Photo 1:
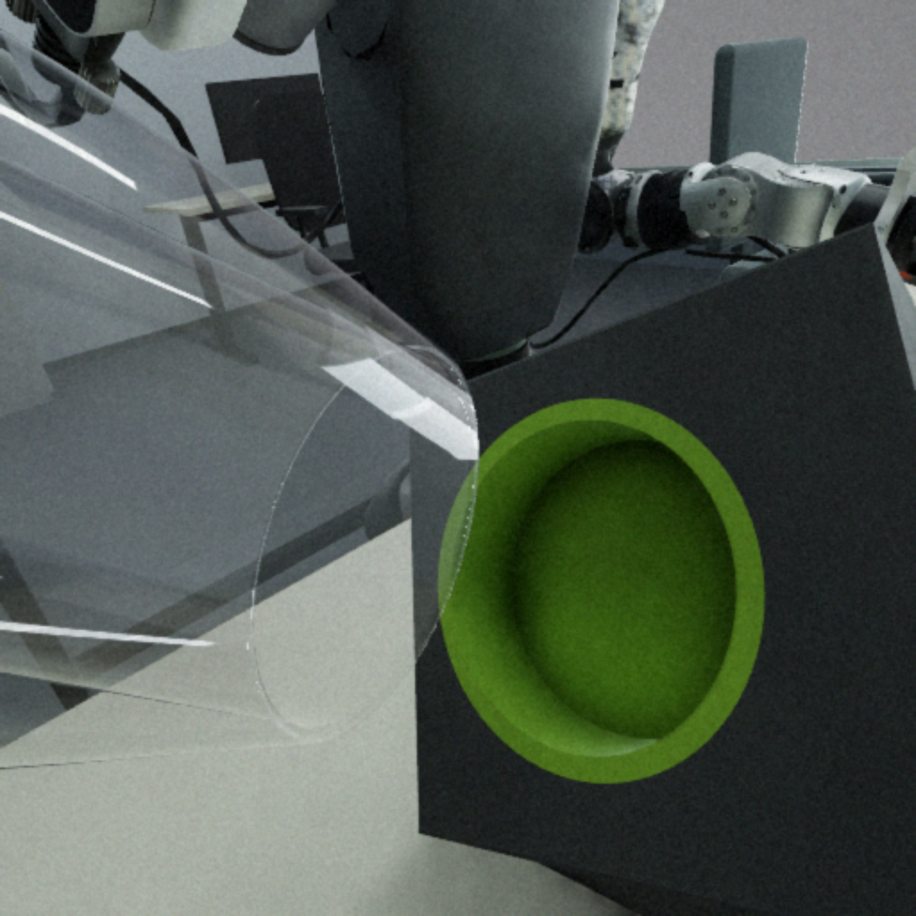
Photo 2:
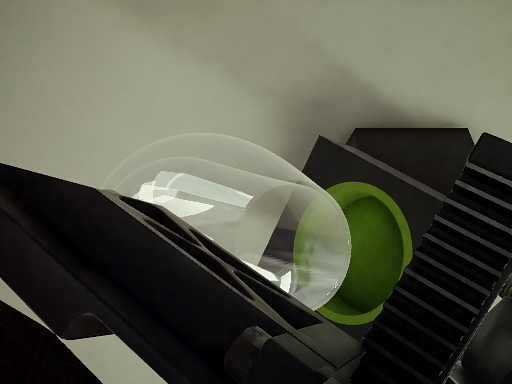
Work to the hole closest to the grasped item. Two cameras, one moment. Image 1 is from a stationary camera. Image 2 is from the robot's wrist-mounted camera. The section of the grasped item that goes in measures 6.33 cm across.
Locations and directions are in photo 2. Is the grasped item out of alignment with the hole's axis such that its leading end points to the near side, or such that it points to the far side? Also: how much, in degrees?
13° to the far side

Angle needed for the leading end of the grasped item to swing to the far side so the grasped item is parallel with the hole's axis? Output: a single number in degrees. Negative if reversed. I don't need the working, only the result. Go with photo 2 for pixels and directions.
-13

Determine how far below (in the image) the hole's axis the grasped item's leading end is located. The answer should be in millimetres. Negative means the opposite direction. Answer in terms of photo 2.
0.4

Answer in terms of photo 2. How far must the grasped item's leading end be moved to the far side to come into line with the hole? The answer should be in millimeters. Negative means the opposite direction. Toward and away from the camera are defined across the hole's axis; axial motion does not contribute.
6.9
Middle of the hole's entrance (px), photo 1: (569, 579)
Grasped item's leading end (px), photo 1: (346, 525)
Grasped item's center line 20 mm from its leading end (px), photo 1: (211, 483)
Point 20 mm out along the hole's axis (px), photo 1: (505, 575)
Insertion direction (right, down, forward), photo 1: [0.68, 0.17, 0.71]
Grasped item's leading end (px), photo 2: (288, 246)
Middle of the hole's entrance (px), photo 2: (346, 251)
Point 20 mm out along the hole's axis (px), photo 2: (322, 249)
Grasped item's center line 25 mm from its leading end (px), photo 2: (256, 242)
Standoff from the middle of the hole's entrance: 52.3 mm
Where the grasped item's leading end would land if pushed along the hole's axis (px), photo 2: (357, 253)
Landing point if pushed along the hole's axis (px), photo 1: (554, 548)
